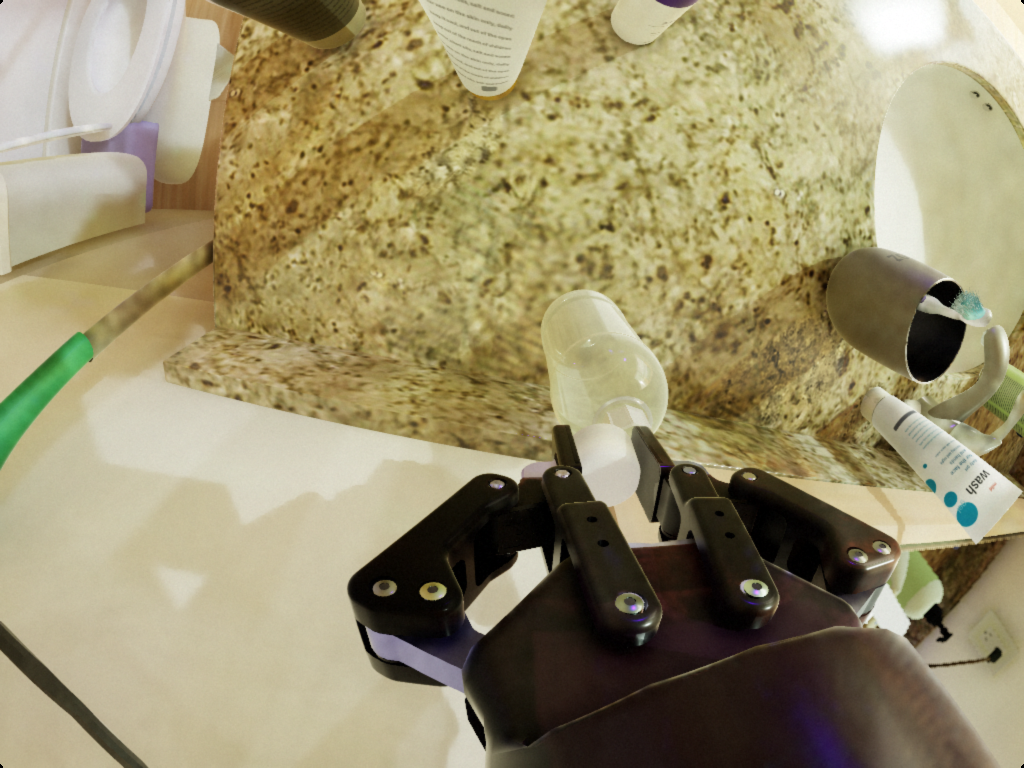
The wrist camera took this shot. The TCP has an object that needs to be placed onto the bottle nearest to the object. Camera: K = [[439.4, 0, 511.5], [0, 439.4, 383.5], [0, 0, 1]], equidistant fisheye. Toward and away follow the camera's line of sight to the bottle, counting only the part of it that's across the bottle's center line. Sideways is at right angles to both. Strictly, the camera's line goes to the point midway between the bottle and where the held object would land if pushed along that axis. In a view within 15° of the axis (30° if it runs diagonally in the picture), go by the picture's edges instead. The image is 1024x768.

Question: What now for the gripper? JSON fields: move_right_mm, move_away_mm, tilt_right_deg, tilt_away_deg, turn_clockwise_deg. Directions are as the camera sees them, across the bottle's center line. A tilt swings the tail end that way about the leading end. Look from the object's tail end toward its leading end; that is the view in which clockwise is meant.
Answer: {"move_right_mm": 13.3, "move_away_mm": 5.7, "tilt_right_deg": 1, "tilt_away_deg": 0, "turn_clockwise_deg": 0}
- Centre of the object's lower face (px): [598, 452]
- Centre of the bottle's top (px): [631, 446]
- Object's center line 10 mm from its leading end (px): [602, 467]
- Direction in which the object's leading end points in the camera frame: [0.03, -0.44, 0.90]
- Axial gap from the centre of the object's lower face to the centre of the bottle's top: 4 mm
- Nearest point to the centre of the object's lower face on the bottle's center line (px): [633, 452]
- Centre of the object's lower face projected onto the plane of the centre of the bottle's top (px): [597, 446]
